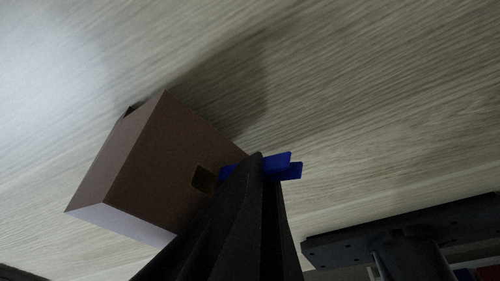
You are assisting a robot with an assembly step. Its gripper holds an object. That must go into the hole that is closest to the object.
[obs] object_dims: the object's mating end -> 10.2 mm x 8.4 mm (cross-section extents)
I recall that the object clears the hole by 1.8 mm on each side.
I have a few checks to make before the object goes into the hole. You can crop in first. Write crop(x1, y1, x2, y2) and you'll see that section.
crop(150, 90, 290, 230)
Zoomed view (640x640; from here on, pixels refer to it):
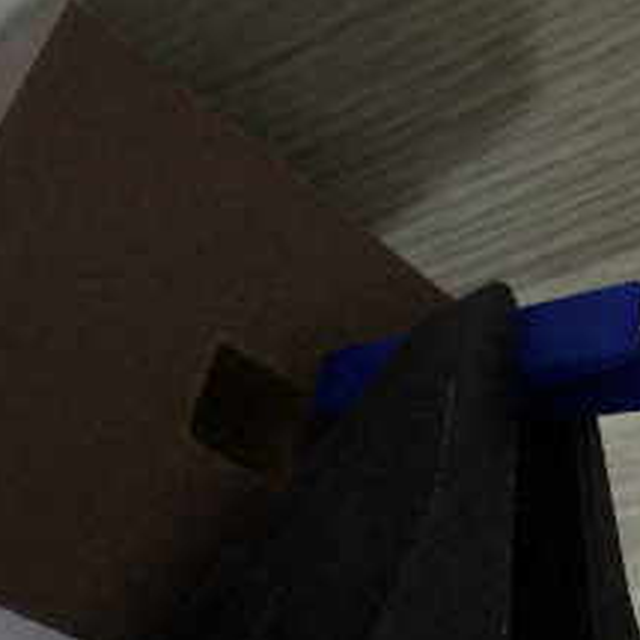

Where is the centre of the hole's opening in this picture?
(251, 413)

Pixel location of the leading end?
(342, 399)

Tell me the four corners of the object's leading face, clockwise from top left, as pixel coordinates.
(323, 351), (378, 388), (360, 446), (303, 411)

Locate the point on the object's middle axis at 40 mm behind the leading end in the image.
(624, 349)

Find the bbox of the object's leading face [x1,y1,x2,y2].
[303, 351, 378, 446]

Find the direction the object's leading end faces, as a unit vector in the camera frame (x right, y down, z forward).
[-0.73, 0.21, 0.65]

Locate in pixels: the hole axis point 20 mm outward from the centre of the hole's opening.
(377, 382)

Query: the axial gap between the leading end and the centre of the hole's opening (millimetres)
3 mm

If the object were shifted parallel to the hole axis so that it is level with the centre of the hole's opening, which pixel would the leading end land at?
(325, 403)

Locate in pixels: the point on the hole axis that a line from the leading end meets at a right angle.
(267, 409)

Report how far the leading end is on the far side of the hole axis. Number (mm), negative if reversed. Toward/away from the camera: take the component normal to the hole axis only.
11

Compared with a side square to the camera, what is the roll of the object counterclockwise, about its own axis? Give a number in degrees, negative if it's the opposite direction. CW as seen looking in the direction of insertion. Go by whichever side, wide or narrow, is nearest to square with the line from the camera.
-34.6

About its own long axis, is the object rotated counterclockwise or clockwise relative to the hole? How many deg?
counterclockwise, 0.4°

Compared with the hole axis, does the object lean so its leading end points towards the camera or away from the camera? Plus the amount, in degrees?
away, 1.6°

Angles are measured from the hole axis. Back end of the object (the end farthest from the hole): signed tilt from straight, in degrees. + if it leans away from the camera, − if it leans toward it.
-1.6°

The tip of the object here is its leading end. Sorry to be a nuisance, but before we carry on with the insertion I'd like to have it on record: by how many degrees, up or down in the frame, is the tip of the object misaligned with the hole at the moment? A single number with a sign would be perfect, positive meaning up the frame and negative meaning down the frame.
+2.3°
